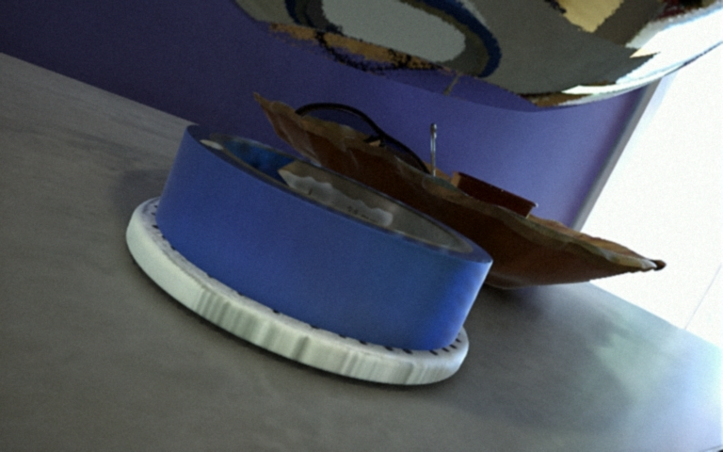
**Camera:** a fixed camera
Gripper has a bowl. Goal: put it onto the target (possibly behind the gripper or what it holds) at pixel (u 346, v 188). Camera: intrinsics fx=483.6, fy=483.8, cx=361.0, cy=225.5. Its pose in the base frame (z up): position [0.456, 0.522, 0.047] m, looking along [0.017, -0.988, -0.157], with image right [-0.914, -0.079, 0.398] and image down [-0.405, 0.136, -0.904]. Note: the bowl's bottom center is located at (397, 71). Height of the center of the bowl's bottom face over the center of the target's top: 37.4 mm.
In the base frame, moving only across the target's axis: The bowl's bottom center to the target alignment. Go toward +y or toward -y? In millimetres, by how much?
Hard to tell from this view: somewhere between 4.0 mm -y and 6.0 mm +y. A closer look or another angle would help.
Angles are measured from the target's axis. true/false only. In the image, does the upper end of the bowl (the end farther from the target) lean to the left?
true
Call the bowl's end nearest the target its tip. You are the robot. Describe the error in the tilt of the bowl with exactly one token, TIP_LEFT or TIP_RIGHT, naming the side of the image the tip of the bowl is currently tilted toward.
TIP_RIGHT
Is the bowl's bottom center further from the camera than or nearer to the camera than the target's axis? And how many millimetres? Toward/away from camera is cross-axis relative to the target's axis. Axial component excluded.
Unclear from this view: probably between 0.0 mm and 13.0 mm further. I'd look again from closer, or from another side.
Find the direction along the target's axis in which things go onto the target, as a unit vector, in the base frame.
[0.00, 0.00, -1.00]
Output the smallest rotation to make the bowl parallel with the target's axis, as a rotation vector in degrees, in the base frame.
[4, -7, 0]
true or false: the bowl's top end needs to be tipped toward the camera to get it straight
false
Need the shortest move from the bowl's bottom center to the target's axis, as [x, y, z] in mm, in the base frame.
[-0.2, 4.6, 0.0]
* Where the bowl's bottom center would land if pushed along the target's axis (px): (347, 187)
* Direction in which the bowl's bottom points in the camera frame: [-0.28, 0.93, 0.23]
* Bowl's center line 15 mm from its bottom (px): (412, 18)
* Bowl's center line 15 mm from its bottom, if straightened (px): (418, 21)
